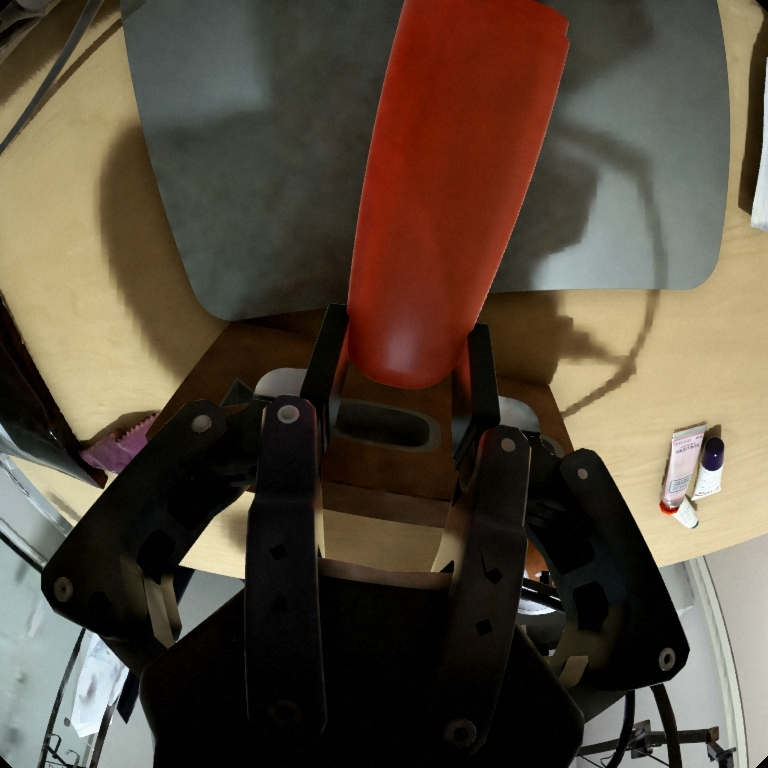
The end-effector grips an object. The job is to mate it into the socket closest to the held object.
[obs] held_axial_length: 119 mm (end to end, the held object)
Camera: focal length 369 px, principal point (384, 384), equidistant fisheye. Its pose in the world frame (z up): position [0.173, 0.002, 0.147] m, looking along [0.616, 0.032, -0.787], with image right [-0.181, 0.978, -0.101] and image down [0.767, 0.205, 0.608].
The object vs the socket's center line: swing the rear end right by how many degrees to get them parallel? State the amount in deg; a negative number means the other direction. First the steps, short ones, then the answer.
Leading end at (393, 380)
50 mm back along its center line: (433, 230)
If it were straight, that would be at (430, 231)
The difference has a component of 3.0 px right
At about 3.79 px/mm, that's 3.0 / 3.79 = 0.8 mm
Its rear end leans asin(0.8 / 50) = 1° that way, so its leading end points left
Final answer: -1
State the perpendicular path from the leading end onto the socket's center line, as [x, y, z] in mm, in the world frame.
[0.0, 0.1, -0.2]
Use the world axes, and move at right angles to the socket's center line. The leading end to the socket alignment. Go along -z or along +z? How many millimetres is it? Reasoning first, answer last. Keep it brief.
Move right ≈ 0.1 mm, along [0.00, 1.00, 0.07]
Move farther from the camera ≈ 0.2 mm, along [0.00, 0.07, -1.00]
z: 0.1 × 0.07 + 0.2 × -1.0 = -0.2 mm
Final answer: -z, 0.2 mm
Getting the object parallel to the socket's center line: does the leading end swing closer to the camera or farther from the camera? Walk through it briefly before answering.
If it were straight, the object would be seen about 53° from end-on
It's seen about 57° from end-on
Its rear end leans 57 - 53 = 4° farther from the camera, so its leading end points closer to the camera
Final answer: Farther
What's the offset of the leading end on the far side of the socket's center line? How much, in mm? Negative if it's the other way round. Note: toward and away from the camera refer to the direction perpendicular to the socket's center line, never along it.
-0.2
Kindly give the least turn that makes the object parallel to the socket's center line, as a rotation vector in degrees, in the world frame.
[0, 4, 1]
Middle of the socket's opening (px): (382, 424)
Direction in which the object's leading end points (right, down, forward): [-0.21, 0.80, 0.56]
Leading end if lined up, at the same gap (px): (393, 380)
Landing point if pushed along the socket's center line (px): (381, 424)
